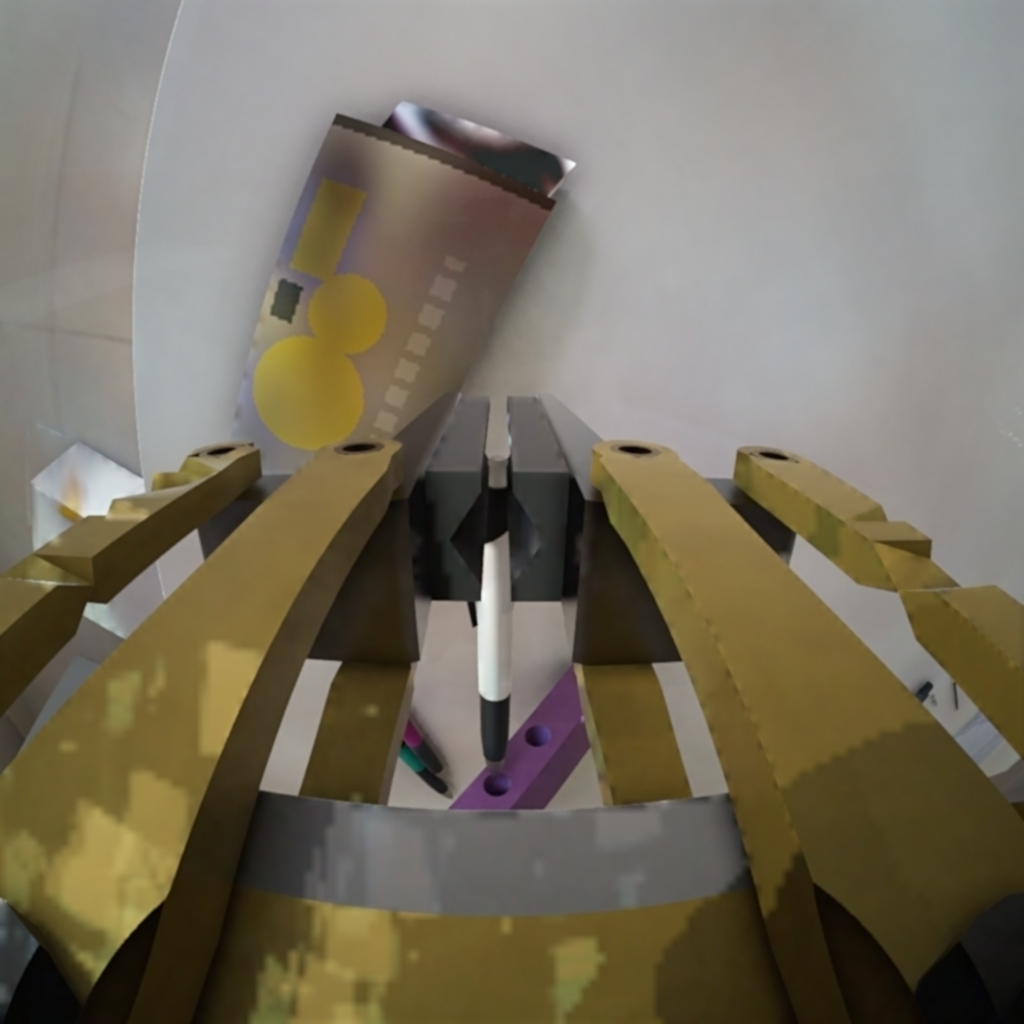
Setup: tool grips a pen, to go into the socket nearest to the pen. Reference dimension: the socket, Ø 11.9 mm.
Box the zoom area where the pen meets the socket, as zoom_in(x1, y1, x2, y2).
zoom_in(450, 710, 550, 810)
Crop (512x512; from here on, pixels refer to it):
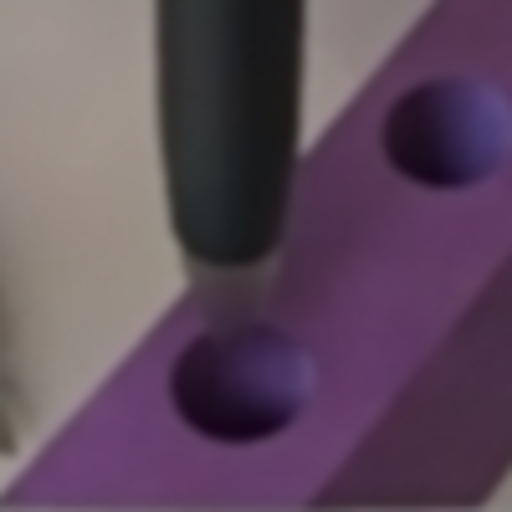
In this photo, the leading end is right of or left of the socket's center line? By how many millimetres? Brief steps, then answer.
Leading end at (228, 344), socket at (240, 381)
Gap along the axis ≈ 7.0 mm
Pushed straight in, it lands at (238, 381)
Its miss has a component of 1.8 px left
Scale that way ≈ 12.01 px/mm
Offset = 1.8 / 12.01 = 0.1 mm
Answer: 0.1 mm left
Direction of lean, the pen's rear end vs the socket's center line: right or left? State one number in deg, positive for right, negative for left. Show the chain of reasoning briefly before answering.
Leading end at (228, 344)
30 mm back along its center line: (229, 122)
If it were straight, that would be at (179, 159)
The difference has a component of 57.8 px right
At about 13.7 px/mm, that's 57.8 / 13.7 = 4.2 mm
Its rear end leans asin(4.2 / 30) = 8° that way, so its leading end points left
Answer: 8
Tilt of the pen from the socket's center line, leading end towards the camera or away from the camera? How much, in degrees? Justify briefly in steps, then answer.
Leading end at (228, 344)
30 mm back along its center line: (229, 122)
If it were straight, that would be at (179, 159)
The difference has a component of 27.5 px away from the camera
At about 11.25 px/mm, that's 27.5 / 11.25 = 2.4 mm
Its rear end leans asin(2.4 / 30) = 5° that way, so its leading end points towards the camera
Answer: 5 degrees towards
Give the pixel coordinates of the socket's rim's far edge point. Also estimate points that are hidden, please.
(224, 322)
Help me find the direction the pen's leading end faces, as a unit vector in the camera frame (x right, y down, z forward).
[-0.03, 0.89, 0.45]
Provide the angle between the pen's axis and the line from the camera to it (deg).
34
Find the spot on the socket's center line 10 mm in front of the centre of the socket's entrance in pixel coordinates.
(226, 328)
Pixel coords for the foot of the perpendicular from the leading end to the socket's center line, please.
(230, 344)
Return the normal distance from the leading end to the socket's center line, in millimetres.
0.2
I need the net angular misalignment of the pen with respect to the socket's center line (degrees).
9
